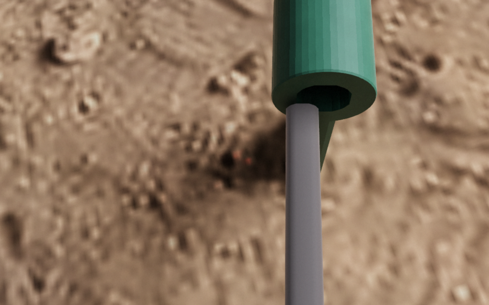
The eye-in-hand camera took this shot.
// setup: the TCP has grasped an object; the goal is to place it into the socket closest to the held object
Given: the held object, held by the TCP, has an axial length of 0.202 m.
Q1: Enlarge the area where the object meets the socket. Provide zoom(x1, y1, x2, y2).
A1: zoom(230, 50, 380, 200)
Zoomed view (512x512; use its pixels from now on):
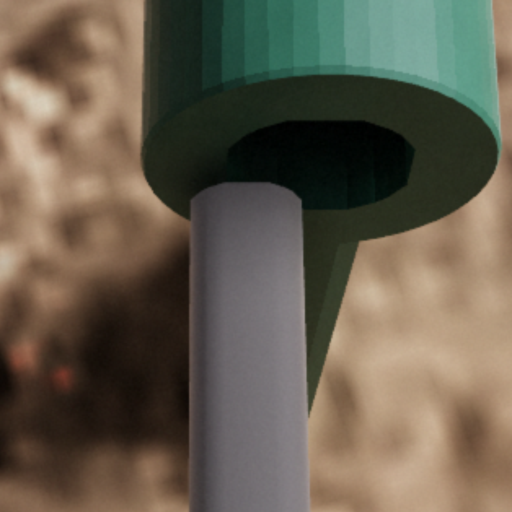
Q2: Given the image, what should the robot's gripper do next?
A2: Swing the object's tail end 4° further from the camera, pivoting on its leading end. Shift the object 6 mm to the right and 5 mm nearer to the camera. Then slide it straight in.
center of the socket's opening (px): [318, 167]
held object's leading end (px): [245, 211]
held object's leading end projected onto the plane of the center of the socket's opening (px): [245, 197]
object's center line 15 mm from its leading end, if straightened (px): [245, 374]
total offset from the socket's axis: 8 mm
